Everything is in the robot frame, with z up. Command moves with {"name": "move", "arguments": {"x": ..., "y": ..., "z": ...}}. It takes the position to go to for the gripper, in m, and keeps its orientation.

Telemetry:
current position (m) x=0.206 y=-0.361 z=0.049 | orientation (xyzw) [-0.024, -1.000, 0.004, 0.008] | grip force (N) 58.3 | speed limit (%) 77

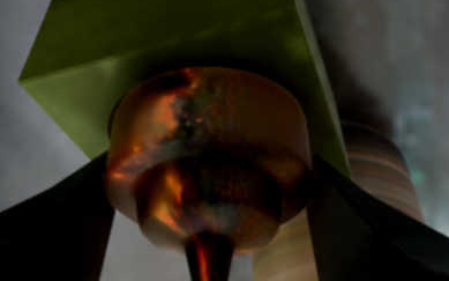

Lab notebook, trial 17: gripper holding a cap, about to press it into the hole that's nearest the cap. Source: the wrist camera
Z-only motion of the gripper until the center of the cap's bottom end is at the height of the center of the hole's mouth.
{"name": "move", "arguments": {"x": 0.206, "y": -0.361, "z": 0.046}}

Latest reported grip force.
58.3 N
